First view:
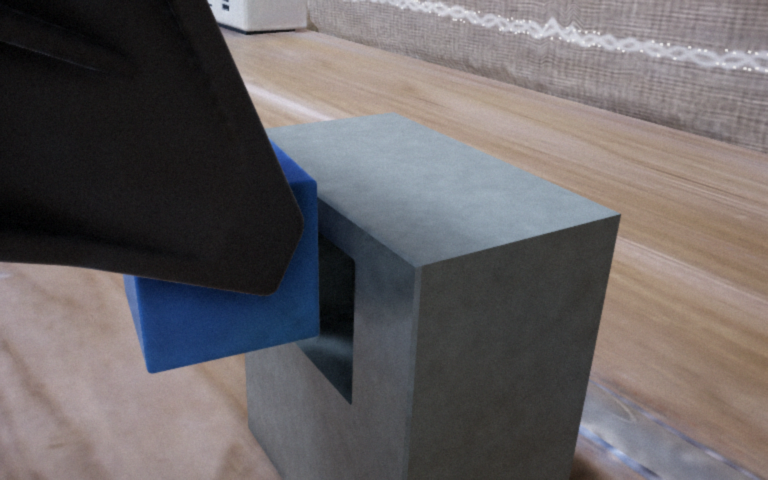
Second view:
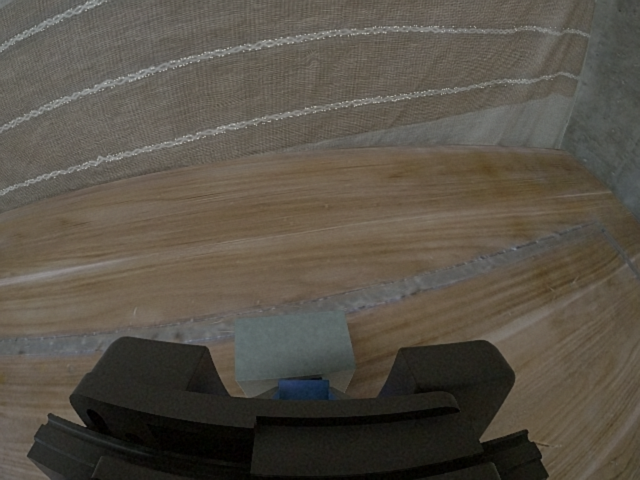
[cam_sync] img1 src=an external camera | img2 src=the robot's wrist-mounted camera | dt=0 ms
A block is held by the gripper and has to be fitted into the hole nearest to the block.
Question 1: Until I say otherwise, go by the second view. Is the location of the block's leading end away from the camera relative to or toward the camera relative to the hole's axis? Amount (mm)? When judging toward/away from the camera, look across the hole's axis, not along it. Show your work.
The second view: leading end at [304, 385], hole at [302, 385]
The first view: leading end at [292, 230], hole at [314, 299]
Let g be the gap along the axis, d the offset away from the second view's camera, and s the offset to the right in the second view
s ≈ 0.8 mm
In the second view it looks 0.2 mm out along the axis: 0.96 g + 0.27 d = 0.2
In the first view it looks -11.7 mm across the axis (down is positive): 0.86 d + 0.51 s = -11.7
Solving: g = 4.2 mm, d = -14.1 mm
So: toward, 14.1 mm
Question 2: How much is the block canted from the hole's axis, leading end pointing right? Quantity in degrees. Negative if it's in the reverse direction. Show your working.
Leading end at [304, 385]
10 mm back along its center line: [304, 403]
If it were straight, that would be at [306, 403]
The difference has a component of 2.3 px left
At about 1.89 px/mm, that's 2.3 / 1.89 = 1.2 mm
Its rear end leans asin(1.2 / 10) = 7° that way, so its leading end points right
So: +7
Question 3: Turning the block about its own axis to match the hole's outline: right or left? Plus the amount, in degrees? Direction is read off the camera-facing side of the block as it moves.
right, 1°
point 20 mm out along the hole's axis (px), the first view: [201, 329]
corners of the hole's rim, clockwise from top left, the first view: [279, 200], [355, 260], [351, 406], [282, 329]
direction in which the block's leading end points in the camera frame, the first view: [0.91, -0.16, 0.39]
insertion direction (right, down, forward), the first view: [0.85, -0.20, 0.49]
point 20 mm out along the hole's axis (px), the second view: [307, 417]
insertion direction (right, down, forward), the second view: [-0.15, -0.72, 0.68]
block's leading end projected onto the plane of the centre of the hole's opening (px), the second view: [303, 378]
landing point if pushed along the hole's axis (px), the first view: [315, 225]
